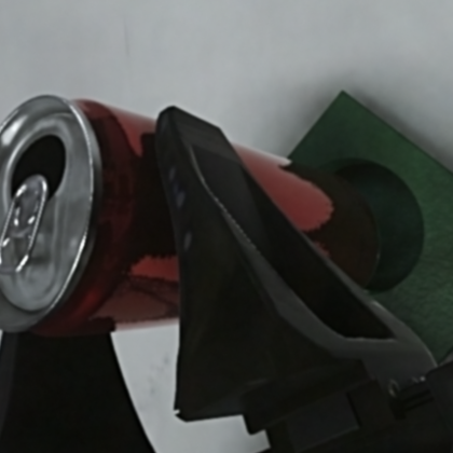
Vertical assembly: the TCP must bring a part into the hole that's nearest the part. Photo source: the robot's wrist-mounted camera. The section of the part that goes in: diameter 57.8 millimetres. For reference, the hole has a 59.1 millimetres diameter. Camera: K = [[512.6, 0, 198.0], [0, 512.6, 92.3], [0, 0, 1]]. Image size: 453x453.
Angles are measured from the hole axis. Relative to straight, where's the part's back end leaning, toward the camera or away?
It's leaning away from the camera.
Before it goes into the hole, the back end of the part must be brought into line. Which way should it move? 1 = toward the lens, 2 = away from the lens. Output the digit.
1
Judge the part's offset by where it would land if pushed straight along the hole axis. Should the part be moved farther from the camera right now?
No
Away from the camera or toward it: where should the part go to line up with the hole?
Toward it
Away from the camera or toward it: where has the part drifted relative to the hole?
Away from it
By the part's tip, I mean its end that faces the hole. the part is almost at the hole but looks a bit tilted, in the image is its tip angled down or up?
its tip is angled down.
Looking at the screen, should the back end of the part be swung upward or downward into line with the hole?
downward
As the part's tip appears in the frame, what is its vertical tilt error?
Tip tilted down
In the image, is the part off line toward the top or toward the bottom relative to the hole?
Toward the bottom
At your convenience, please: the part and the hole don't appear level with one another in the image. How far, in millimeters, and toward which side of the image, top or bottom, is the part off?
Toward the bottom, 6 mm
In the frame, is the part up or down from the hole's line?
It's down from the line in the frame.
